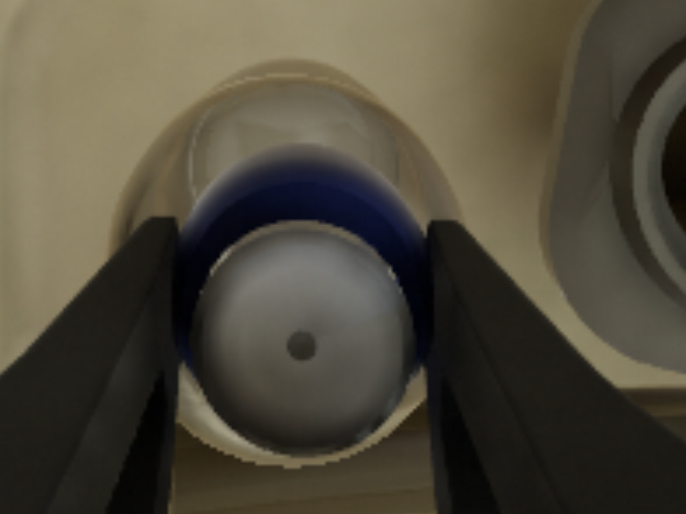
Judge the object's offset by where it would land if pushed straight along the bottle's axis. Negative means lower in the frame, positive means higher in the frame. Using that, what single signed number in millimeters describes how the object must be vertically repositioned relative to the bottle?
-12 mm

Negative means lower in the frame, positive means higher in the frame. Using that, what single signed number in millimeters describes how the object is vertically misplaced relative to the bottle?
+12 mm

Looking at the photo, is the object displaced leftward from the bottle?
No
